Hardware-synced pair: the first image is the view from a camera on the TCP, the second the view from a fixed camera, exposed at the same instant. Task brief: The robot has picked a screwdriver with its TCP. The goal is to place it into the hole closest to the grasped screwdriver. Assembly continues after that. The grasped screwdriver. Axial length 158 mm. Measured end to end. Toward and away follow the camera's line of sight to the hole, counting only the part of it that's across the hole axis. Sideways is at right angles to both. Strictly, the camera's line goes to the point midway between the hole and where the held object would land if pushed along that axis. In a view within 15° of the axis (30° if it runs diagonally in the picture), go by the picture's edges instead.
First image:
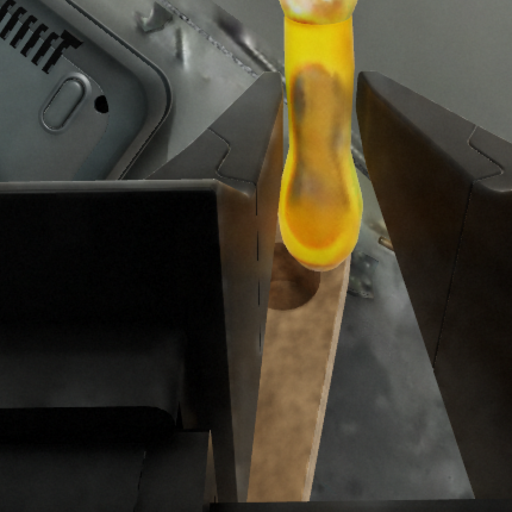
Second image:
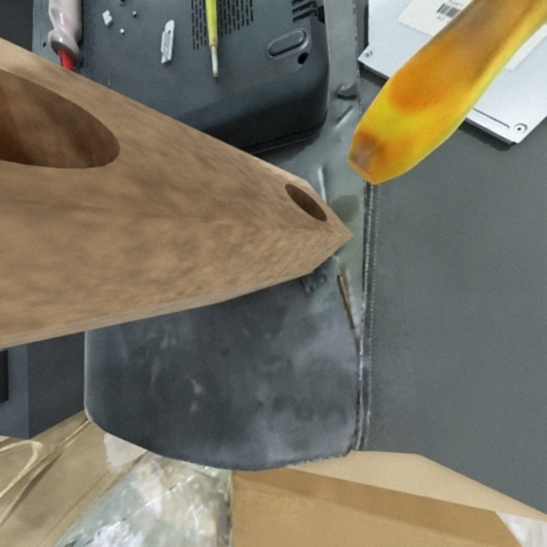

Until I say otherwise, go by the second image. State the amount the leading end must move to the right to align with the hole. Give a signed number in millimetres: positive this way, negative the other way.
-7.7
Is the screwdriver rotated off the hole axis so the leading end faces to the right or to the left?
Left
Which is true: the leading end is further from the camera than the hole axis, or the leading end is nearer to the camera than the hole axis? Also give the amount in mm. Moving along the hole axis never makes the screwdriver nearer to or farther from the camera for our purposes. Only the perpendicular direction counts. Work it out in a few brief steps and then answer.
The second image: leading end at (360, 172), hole at (306, 202)
The first image: leading end at (319, 254), hole at (281, 273)
Let g be the gap along the axis, d the offset away from the second image's camera, and s the offset to the right in the second image
s ≈ 7.7 mm
In the second image it looks 16.4 mm out along the axis: 0.97 g + 0.25 d - 0.01 s = 16.4
In the first image it looks 4.4 mm out along the axis: 0.57 g + 0.8 d + 0.19 s = 4.4
Solving: g = 19.6 mm, d = -10.3 mm
Answer: Nearer, 10.3 mm
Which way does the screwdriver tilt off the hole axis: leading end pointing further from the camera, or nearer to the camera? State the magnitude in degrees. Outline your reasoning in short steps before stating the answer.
Leading end at (360, 172)
30 mm back along its center line: (473, 50)
If it were straight, that would be at (484, 34)
The difference has a component of 15.7 px further from the camera
At about 3.64 px/mm, that's 15.7 / 3.64 = 4.3 mm
Its rear end leans asin(4.3 / 30) = 8° that way, so its leading end points nearer to the camera
Answer: Nearer, 8°
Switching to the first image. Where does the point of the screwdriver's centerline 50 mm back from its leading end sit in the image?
(322, 83)
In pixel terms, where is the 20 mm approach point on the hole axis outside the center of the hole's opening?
(281, 228)
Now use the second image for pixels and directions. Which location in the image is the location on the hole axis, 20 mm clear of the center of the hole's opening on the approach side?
(343, 155)
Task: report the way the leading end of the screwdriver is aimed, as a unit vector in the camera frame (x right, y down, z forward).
[-0.61, 0.62, 0.50]
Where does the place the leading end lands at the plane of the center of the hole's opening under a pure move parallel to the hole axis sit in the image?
(316, 220)
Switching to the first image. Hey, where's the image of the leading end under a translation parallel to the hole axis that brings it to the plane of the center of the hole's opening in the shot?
(317, 299)
